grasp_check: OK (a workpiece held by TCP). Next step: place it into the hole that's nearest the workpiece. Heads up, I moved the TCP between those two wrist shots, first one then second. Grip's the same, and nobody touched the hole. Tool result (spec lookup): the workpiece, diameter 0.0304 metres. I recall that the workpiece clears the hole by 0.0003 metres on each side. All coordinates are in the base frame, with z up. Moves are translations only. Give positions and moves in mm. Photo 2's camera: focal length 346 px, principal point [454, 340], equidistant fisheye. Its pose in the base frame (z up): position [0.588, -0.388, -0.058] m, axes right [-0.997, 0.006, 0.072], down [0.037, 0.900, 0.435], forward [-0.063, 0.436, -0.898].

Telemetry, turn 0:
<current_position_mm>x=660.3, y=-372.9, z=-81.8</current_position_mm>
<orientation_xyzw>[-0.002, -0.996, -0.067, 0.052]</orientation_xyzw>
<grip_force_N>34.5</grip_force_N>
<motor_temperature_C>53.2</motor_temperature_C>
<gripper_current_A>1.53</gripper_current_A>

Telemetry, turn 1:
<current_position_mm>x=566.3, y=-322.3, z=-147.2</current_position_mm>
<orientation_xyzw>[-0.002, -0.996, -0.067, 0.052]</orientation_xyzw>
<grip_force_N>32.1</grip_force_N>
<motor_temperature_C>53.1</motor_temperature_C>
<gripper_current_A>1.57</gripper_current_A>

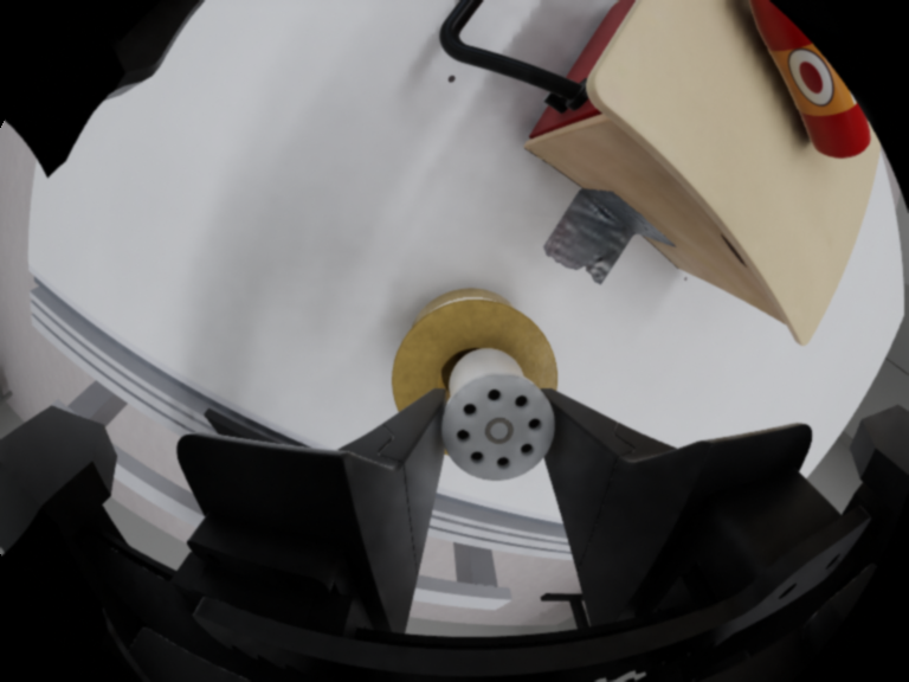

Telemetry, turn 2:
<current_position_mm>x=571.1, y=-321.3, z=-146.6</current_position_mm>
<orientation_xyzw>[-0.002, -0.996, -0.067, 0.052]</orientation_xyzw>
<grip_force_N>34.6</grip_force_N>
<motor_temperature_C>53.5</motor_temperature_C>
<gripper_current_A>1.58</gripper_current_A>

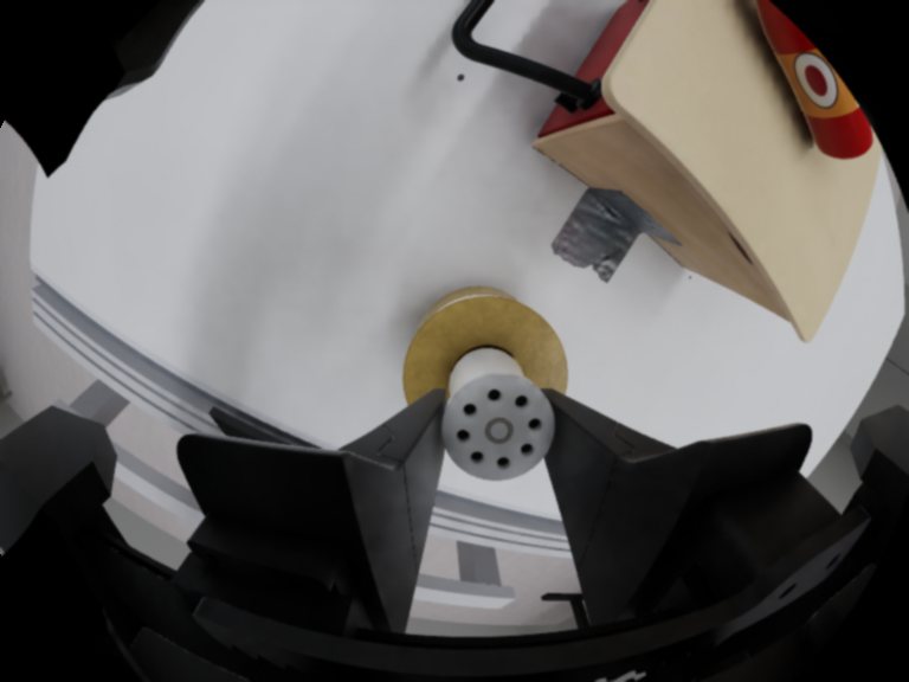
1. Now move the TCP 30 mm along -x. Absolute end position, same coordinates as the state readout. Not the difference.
x=541.1, y=-321.3, z=-146.6
